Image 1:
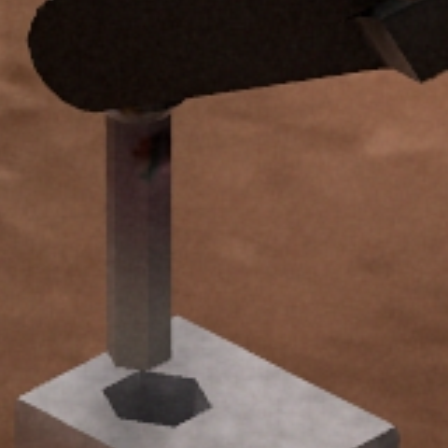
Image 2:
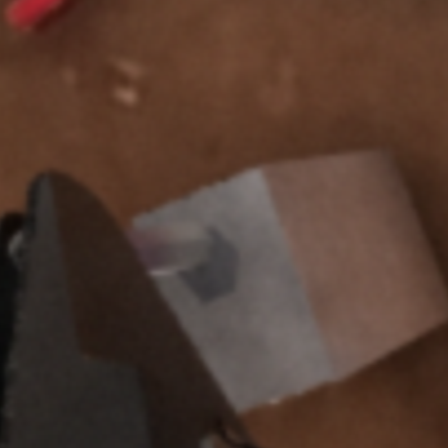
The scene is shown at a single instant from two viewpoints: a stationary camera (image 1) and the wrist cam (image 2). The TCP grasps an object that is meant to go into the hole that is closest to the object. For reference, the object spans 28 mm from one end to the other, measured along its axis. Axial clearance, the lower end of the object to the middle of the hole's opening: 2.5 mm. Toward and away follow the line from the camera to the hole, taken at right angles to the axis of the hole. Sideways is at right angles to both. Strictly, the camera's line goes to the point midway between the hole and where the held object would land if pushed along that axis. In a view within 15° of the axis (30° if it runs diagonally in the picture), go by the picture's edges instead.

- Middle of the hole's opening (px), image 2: (207, 263)
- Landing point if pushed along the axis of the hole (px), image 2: (202, 242)
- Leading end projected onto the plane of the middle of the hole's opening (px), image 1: (138, 386)
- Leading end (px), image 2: (192, 245)
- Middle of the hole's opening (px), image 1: (157, 398)
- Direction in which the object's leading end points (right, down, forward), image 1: [-0.01, 0.90, 0.44]
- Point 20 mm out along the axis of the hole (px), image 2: (109, 289)
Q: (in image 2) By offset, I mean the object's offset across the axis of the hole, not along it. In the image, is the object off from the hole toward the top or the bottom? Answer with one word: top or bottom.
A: top
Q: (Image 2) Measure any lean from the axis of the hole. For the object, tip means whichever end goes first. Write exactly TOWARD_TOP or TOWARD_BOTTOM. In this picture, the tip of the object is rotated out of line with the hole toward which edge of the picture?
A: TOWARD_BOTTOM
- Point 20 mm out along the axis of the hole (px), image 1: (162, 144)
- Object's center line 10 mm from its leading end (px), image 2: (144, 251)
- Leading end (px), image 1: (139, 355)
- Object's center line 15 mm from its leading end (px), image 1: (138, 161)
